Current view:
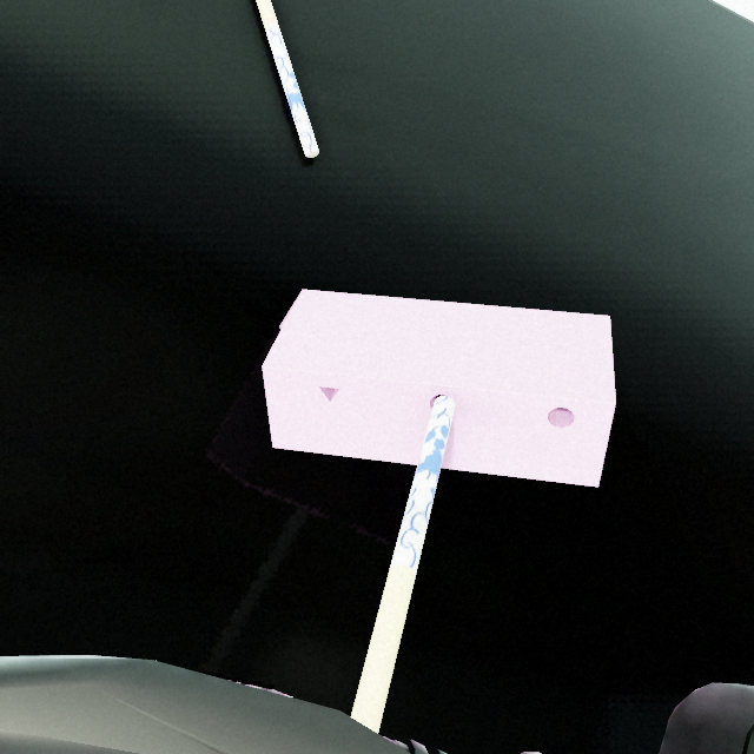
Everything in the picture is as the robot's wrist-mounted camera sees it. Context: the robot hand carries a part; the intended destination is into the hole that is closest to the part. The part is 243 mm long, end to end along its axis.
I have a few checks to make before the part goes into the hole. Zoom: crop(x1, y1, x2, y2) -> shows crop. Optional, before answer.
crop(380, 350, 500, 470)
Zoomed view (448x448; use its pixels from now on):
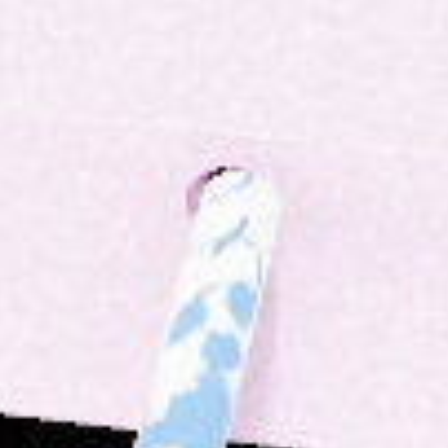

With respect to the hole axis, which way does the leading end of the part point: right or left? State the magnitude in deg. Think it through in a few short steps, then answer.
Leading end at (243,196)
30 mm back along its center line: (188,415)
If it were straight, that would be at (197,417)
The difference has a component of 10.0 px left
At about 12.05 px/mm, that's 10.0 / 12.05 = 0.8 mm
Its back end leans asin(0.8 / 30) = 2° that way, so its leading end points right
Answer: 2° right

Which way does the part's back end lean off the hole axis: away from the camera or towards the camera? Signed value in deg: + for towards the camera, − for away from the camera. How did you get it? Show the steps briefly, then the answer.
Leading end at (243,196)
30 mm back along its center line: (188,415)
If it were straight, that would be at (197,417)
The difference has a component of 0.2 px away from the camera
At about 8.66 px/mm, that's 0.2 / 8.66 = 0.0 mm
Its back end leans asin(0.0 / 30) = 0° that way
Answer: 0

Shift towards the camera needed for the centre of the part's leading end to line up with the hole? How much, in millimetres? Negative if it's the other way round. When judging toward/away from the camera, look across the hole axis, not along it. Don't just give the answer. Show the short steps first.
Leading end at (243,196), hole at (233,204)
Gap along the axis ≈ 1.2 mm
Pushed straight in, it lands at (245,188)
Its miss has a component of 18.3 px towards the camera
Scale that way ≈ 8.37 px/mm
Offset = 18.3 / 8.37 = 2.2 mm
Answer: -2.2
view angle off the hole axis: 39°
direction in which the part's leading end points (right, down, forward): [0.22, -0.59, 0.78]
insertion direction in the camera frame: [0.19, -0.59, 0.78]
